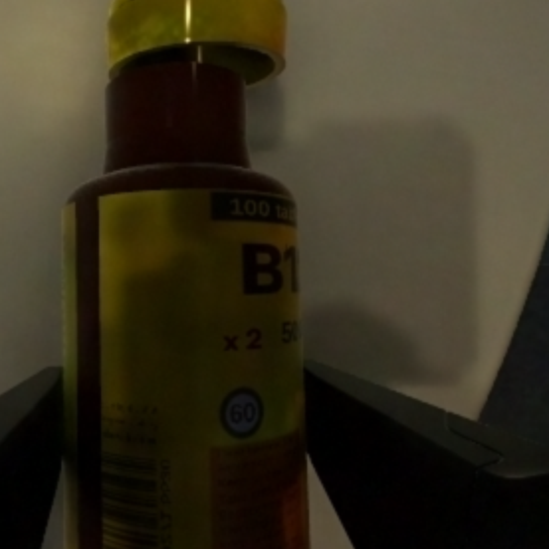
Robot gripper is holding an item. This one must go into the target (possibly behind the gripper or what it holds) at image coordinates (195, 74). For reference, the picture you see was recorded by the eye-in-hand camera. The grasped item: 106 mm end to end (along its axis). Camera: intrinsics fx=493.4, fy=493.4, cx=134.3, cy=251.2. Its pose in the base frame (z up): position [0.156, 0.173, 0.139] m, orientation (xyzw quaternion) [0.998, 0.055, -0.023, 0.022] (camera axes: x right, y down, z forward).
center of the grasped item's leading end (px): (174, 93)
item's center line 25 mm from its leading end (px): (177, 204)
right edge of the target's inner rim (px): (274, 69)
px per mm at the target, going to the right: 4.4
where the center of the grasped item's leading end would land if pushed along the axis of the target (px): (174, 70)
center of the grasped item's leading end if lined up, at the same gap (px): (195, 96)

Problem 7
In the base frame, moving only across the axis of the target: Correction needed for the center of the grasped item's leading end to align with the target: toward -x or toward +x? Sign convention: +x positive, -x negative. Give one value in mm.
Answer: +5

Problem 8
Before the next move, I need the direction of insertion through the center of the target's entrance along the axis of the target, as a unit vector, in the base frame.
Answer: [-0.13, 0.99, 0.00]

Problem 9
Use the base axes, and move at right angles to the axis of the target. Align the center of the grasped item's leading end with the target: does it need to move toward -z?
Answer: yes

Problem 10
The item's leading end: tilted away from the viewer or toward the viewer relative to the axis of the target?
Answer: away

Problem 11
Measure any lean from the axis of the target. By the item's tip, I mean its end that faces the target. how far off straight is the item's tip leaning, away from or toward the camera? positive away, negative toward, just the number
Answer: +6.5°

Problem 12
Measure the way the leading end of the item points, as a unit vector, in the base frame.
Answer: [-0.13, 0.99, -0.11]

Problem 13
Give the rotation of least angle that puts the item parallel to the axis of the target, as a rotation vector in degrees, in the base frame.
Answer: [6, 1, 0]
